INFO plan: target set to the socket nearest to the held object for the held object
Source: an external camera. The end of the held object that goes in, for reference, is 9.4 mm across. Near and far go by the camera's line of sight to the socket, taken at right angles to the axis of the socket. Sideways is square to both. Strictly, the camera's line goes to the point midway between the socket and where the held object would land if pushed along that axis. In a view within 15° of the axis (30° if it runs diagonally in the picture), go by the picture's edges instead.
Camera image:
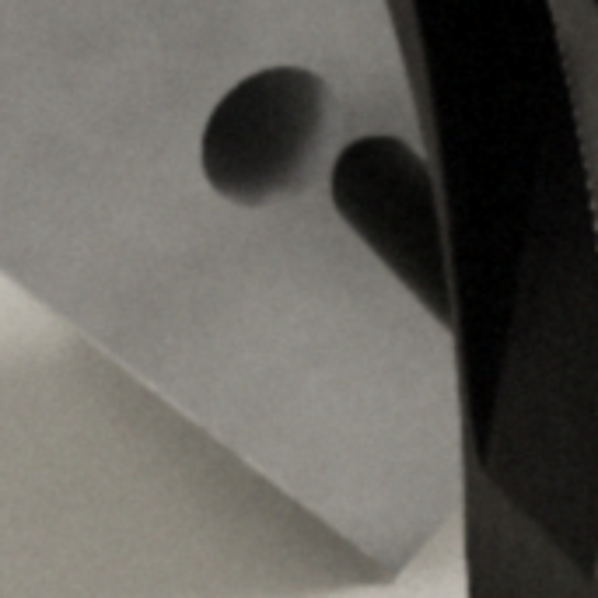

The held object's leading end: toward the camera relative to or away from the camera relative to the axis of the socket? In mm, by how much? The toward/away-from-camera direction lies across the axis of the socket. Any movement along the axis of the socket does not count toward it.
Away, 6.3 mm
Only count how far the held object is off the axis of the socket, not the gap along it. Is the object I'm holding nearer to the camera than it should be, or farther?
It's farther than it should be.
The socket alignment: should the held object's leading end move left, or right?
Left
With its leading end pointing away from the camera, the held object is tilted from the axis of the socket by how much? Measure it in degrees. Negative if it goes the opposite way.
0
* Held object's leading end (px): (357, 161)
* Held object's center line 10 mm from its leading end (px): (410, 215)
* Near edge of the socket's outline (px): (227, 92)
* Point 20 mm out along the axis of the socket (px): (378, 245)
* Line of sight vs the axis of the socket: 37 degrees
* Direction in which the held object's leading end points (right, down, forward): [-0.41, -0.45, 0.80]
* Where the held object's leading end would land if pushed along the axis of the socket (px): (347, 150)
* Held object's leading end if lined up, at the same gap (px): (282, 147)
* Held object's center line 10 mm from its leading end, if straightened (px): (410, 214)
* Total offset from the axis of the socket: 7.3 mm
